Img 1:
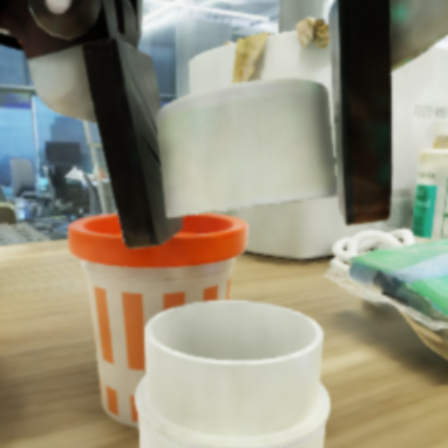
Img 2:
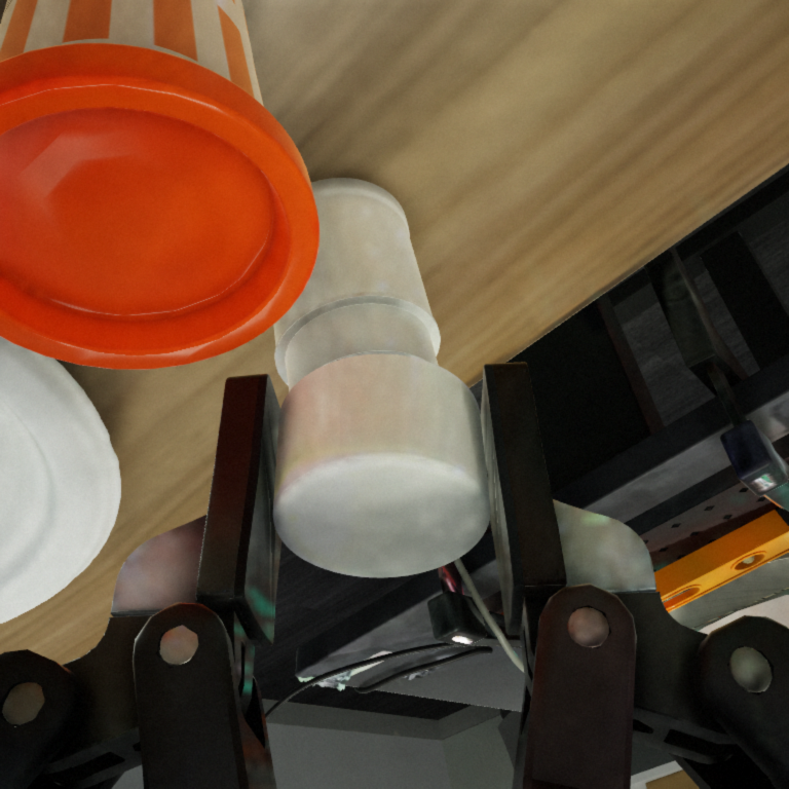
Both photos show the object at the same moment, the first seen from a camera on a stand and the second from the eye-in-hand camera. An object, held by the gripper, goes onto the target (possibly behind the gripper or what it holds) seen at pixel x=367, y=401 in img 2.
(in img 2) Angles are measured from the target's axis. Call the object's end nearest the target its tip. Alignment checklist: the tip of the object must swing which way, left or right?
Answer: left
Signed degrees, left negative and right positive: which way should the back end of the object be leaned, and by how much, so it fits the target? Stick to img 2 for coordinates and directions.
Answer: +7°
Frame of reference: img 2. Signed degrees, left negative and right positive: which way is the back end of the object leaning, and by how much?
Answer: -7°
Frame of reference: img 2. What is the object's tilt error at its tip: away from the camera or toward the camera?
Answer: The tip is off by 6° away from the camera.
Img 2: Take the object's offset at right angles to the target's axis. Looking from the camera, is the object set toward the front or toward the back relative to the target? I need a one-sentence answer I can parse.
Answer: It is set toward the front.
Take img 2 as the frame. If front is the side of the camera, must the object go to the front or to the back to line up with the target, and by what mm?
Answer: To the back, 18 mm.
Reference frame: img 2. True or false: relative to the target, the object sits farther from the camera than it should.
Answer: False
